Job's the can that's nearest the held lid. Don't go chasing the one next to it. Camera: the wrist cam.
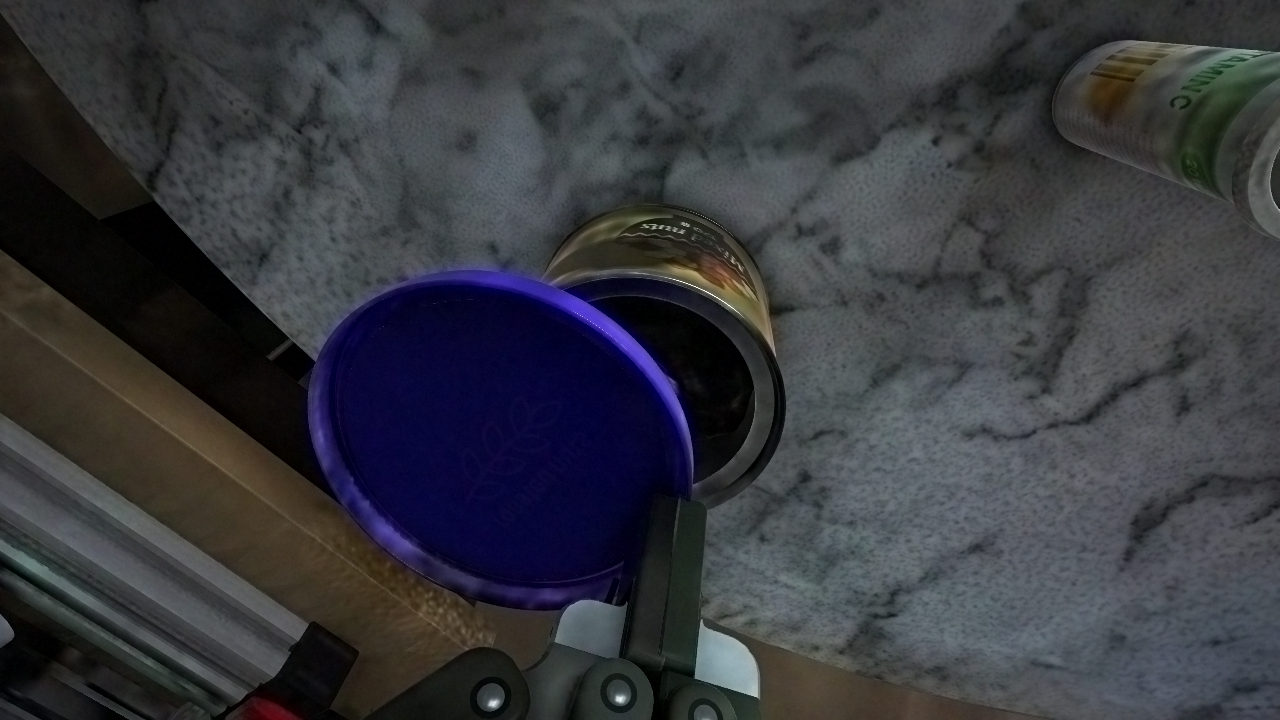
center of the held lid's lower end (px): [507, 447]
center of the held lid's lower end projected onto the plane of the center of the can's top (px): [546, 364]
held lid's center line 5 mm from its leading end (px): [499, 460]
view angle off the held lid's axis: 41.4°

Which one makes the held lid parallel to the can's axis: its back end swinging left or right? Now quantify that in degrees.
right, 5.0°
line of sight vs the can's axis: 35.3°
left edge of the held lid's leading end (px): [333, 381]

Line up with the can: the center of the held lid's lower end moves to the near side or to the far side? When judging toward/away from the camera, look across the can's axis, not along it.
far side

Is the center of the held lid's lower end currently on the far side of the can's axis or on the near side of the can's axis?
near side
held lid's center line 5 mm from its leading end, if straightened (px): [501, 461]

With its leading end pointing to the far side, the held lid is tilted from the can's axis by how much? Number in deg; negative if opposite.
1.2

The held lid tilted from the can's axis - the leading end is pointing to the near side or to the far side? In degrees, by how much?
far side, 1.2°
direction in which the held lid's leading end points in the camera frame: [0.18, -0.45, 0.87]
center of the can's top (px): [633, 412]
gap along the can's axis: 37.6 mm

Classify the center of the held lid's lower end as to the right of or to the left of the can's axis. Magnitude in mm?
left, 27.7 mm

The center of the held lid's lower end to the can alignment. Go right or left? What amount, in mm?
right, 27.7 mm
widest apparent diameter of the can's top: 301 px
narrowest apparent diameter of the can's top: 246 px
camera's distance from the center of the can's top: 18.2 cm
